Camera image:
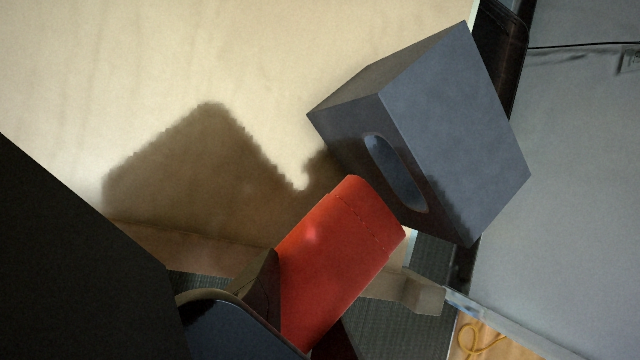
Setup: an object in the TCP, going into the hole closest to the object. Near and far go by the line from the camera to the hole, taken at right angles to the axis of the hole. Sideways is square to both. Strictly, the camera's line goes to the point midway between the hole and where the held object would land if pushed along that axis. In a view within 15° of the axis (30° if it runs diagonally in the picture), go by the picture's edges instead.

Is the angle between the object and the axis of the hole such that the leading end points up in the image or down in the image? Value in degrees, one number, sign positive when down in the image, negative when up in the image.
-3

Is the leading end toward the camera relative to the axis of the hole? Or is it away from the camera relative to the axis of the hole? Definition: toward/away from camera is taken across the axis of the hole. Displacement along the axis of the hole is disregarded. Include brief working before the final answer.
Leading end at x=377, y=205, hole at x=395, y=174
Gap along the axis ≈ 12.8 mm
Pushed straight in, it lands at x=395, y=188
Its miss has a component of 9.7 px away from the camera
Scale that way ≈ 0.93 px/mm
Offset = 9.7 / 0.93 = 10.4 mm
Answer: away

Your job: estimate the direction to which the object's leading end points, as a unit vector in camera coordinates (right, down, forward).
[0.69, -0.68, 0.26]

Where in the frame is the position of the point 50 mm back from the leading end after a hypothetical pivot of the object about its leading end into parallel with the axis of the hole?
x=298, y=284
